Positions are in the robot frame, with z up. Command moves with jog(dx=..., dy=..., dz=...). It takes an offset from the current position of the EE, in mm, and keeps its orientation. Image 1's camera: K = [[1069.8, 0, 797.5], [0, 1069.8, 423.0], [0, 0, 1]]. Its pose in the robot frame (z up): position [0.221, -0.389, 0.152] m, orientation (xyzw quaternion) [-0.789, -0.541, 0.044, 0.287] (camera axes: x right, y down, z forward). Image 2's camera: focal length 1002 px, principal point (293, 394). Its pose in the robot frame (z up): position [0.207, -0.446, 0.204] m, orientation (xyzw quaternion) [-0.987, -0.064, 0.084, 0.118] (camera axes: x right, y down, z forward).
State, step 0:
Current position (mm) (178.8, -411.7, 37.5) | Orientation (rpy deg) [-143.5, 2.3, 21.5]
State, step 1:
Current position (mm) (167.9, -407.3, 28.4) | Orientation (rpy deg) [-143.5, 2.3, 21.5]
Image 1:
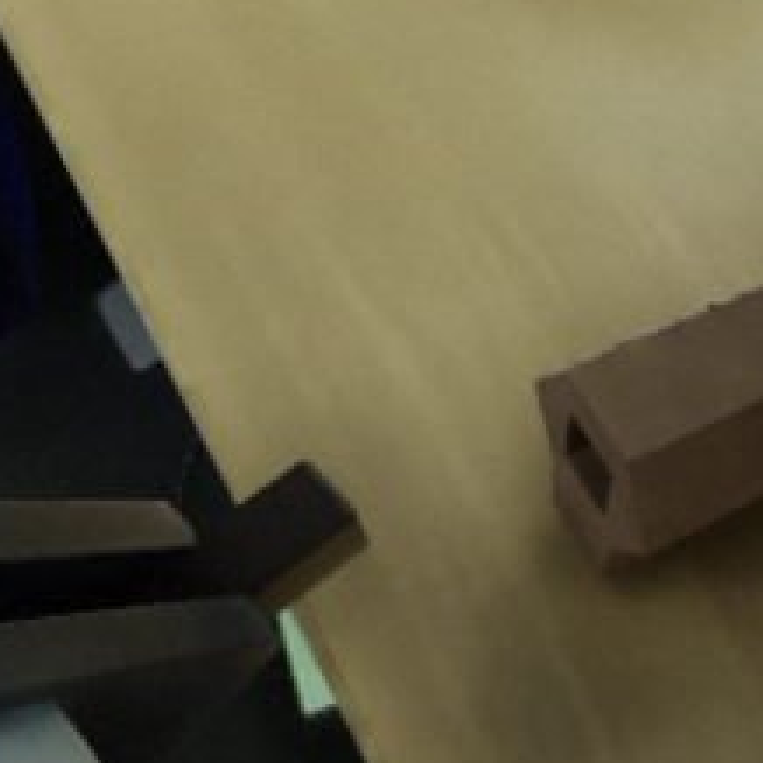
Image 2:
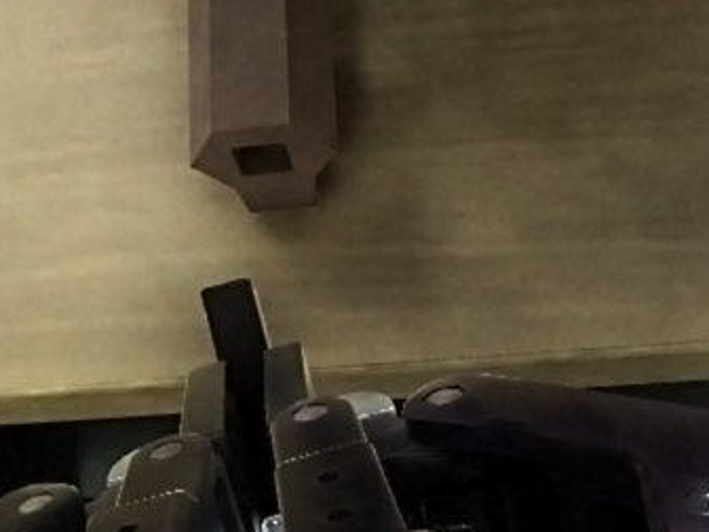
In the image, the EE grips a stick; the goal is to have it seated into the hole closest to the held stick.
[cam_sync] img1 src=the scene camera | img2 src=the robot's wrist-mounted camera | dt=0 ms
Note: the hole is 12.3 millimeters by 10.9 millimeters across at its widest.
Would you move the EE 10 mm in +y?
jog(dx=0.0, dy=10.0, dz=0.0)
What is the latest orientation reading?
[-143.5, 2.3, 21.5]
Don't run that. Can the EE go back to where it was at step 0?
jog(dx=10.9, dy=-4.4, dz=9.1)
